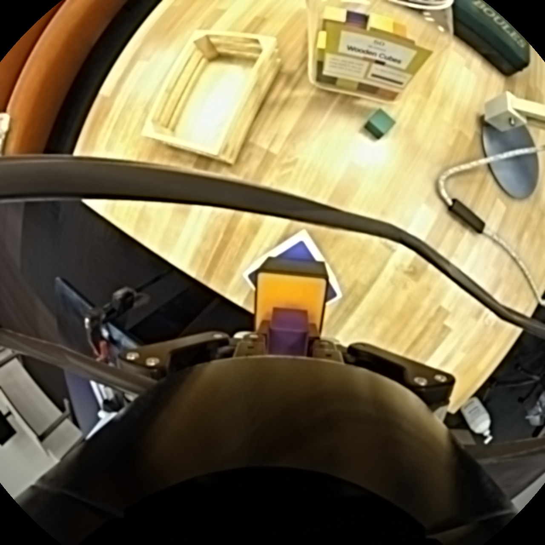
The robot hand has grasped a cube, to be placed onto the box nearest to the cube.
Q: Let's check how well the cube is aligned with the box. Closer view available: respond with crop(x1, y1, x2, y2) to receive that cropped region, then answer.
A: crop(210, 250, 350, 390)
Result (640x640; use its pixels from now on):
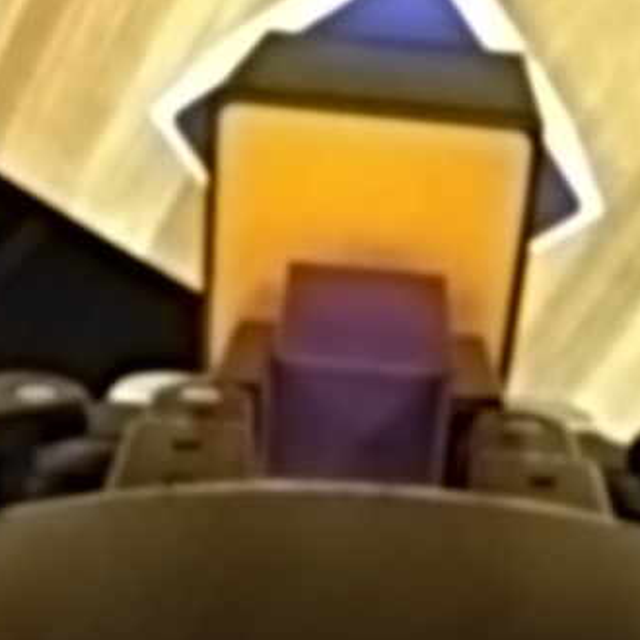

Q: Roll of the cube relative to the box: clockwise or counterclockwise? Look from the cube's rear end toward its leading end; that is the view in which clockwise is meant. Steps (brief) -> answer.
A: Across its leading end, its midline runs from x=281, y=321 to x=437, y=335
Matched to the box, that would run from x=281, y=323 to x=437, y=334
So it's rolled about 2° clockwise
So: Clockwise

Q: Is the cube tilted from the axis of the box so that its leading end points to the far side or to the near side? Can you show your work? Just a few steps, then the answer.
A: If it were straight, the cube would be seen about 27° from end-on
It's seen about 37° from end-on
Its rear end leans 37 - 27 = 10° to the far side, so its leading end points to the near side
So: Near side

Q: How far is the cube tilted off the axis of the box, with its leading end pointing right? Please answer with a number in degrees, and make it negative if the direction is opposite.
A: -5

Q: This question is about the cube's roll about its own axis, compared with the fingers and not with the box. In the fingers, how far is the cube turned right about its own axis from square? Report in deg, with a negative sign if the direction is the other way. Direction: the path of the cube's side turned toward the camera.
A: 2

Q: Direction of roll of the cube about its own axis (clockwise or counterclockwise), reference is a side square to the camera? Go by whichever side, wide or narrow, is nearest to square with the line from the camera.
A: Clockwise

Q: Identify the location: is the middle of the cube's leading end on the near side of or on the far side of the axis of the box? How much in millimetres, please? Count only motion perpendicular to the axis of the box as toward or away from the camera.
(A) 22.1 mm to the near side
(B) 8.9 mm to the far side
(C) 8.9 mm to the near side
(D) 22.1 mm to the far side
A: B
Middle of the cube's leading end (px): x=359, y=329
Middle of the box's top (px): x=362, y=263
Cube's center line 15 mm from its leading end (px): x=357, y=388
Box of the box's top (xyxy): [196, 87, 549, 420]
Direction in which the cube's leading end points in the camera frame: [0.08, -0.42, 0.91]
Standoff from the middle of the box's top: 5.9 mm
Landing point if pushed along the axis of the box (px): x=362, y=313
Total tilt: 11 degrees
